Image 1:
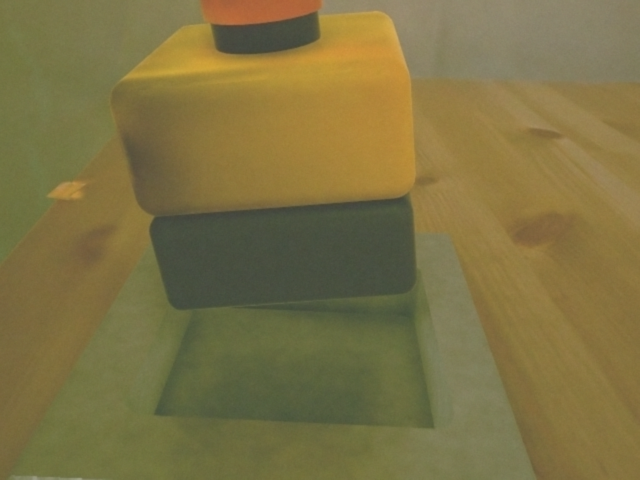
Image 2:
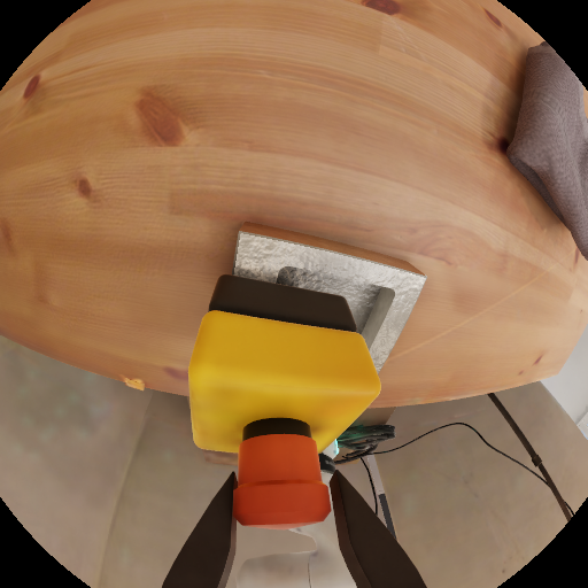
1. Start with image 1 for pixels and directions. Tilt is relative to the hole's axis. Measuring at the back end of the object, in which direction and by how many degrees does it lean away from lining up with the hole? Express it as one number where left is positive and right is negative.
+9°
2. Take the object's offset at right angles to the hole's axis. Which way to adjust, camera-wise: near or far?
Near.
